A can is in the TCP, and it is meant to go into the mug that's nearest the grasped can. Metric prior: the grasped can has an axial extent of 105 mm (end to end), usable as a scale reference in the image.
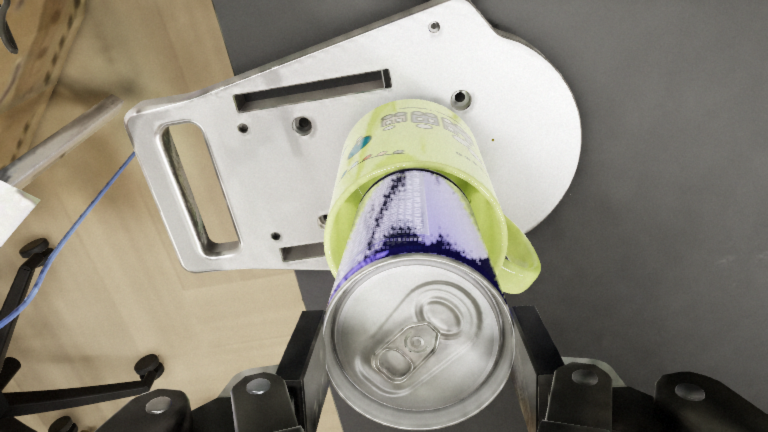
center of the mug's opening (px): [415, 246]
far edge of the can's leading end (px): [418, 280]
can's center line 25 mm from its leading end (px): [414, 245]

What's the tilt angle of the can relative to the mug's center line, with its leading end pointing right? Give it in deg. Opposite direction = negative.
1
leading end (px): [414, 225]
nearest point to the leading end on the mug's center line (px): [416, 258]

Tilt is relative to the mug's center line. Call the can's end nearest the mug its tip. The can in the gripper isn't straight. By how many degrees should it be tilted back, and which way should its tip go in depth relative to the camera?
12°, tip toward the camera

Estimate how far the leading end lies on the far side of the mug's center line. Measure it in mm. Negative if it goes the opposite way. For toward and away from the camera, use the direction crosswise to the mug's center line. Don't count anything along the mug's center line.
-17

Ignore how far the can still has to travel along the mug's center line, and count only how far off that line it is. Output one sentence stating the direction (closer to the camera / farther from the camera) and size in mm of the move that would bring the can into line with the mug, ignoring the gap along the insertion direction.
Move it 17 mm farther from the camera.
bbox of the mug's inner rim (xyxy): [329, 168, 502, 314]
